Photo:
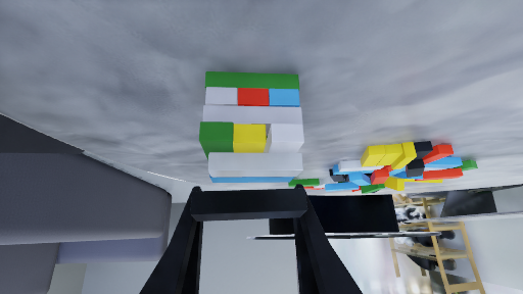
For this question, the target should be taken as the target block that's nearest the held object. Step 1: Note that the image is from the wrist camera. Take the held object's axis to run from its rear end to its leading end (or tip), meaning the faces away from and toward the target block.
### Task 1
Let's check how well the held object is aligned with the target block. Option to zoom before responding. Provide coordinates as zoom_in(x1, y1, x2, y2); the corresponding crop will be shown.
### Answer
zoom_in(180, 100, 330, 250)
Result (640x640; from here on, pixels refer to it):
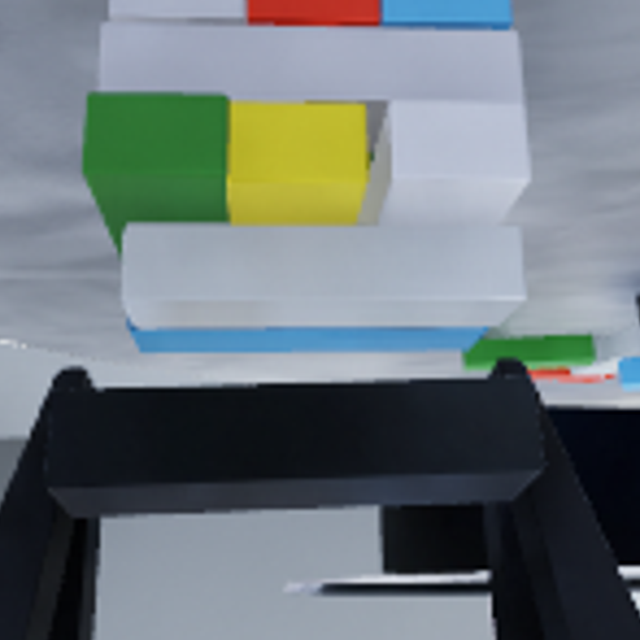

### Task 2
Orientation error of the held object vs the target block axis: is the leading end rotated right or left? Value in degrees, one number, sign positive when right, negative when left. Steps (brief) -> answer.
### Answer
Leading end at [295, 403]
10 mm back along its center line: [297, 493]
If it were straight, that would be at [296, 495]
The difference has a component of 1.7 px right
At about 9.19 px/mm, that's 1.7 / 9.19 = 0.2 mm
Its rear end leans asin(0.2 / 10) = 1° that way, so its leading end points left
Answer: -1

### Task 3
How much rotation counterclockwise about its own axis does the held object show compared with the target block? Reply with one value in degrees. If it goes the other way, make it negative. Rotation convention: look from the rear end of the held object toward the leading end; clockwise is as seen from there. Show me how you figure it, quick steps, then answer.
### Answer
Across its leading end, its midline runs from [64, 410] to [518, 396]
Matched to the target block, that would run from [64, 409] to [517, 397]
So it's rolled about 1° counterclockwise
Answer: 1

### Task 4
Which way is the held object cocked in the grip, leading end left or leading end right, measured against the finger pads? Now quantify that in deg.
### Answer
Left, 1°

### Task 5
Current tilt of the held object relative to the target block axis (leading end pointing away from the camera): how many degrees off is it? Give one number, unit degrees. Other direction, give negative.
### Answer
8

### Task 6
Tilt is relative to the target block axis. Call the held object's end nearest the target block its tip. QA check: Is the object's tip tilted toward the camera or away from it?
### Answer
The tip is tilted 8° away from the camera.

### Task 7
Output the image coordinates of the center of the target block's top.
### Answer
[296, 204]

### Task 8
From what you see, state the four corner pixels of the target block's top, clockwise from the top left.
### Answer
[224, 180], [372, 181], [359, 225], [227, 225]

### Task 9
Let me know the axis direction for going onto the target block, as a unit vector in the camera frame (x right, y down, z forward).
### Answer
[-0.03, -0.94, 0.34]

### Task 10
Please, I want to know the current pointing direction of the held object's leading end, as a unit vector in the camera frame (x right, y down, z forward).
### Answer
[-0.05, -0.88, 0.47]

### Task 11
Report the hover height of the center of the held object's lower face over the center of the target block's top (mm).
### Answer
23.7 mm

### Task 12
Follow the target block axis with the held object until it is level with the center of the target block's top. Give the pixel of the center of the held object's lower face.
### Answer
[293, 205]
